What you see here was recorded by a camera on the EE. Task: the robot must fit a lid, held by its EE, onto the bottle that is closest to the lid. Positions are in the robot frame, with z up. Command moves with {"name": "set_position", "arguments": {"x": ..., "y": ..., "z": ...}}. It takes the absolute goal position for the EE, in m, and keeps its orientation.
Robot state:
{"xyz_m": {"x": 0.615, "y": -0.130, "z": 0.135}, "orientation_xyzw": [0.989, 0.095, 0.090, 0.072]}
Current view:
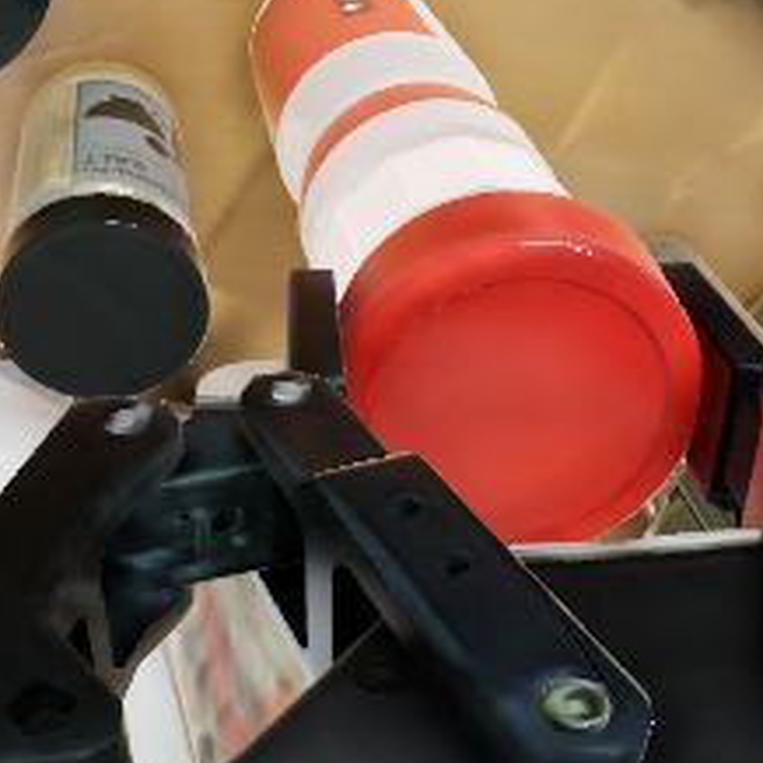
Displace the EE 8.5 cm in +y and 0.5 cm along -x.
{"name": "set_position", "arguments": {"x": 0.610, "y": -0.045, "z": 0.135}}

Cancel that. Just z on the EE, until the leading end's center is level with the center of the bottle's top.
{"name": "set_position", "arguments": {"x": 0.615, "y": -0.130, "z": 0.119}}

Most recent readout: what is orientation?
[0.989, 0.095, 0.090, 0.072]
